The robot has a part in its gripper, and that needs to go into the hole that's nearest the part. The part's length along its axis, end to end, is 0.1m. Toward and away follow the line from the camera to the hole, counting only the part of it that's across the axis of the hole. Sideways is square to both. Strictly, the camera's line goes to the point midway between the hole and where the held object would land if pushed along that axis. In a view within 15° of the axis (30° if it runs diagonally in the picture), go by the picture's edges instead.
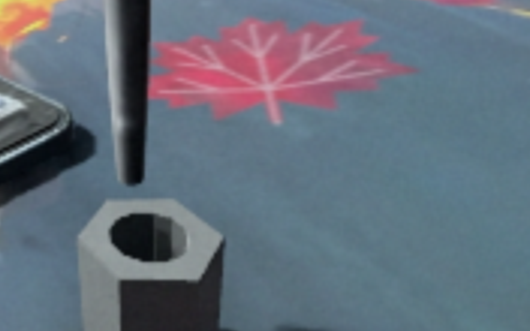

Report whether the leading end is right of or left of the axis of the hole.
Left

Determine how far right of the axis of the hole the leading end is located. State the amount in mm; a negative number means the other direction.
-2

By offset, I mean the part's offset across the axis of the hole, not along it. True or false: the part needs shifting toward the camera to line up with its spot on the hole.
True

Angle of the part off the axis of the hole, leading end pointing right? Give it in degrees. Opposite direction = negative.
0.0
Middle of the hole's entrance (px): (148, 236)
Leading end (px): (130, 177)
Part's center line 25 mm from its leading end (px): (126, 14)
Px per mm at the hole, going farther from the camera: 5.4

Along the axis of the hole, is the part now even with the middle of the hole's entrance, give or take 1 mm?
Yes
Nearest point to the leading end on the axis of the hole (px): (148, 233)
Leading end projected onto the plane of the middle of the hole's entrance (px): (130, 180)
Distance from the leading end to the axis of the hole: 12 mm
